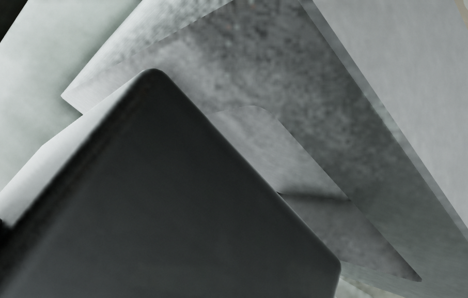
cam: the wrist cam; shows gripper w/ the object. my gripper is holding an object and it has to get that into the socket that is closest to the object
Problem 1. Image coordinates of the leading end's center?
(181, 193)
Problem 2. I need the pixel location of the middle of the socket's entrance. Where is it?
(256, 198)
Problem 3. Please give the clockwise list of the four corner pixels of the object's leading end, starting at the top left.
(41, 134), (160, 59), (350, 265), (190, 253)
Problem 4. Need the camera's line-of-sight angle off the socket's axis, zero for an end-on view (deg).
73 degrees
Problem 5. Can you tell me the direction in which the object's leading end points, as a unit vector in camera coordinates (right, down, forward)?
[0.41, -0.75, 0.53]
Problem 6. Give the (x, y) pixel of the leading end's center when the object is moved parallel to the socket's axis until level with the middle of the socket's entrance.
(200, 162)
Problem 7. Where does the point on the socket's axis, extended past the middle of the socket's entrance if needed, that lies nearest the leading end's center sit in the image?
(239, 230)
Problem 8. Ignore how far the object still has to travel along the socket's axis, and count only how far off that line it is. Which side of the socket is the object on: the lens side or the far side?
the lens side
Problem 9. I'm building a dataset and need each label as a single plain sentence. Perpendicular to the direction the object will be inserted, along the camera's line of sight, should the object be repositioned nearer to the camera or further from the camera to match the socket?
It should be repositioned further from the camera.
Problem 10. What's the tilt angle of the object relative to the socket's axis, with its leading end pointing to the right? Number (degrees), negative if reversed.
-4
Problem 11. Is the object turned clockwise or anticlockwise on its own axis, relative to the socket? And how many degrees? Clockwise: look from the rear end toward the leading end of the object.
0 degrees
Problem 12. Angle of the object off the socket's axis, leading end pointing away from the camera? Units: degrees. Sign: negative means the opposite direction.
12
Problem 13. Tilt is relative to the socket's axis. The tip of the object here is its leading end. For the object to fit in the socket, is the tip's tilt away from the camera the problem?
Yes
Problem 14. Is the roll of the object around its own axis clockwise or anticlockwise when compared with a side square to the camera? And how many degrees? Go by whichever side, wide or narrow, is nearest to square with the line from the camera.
Clockwise, 30 degrees
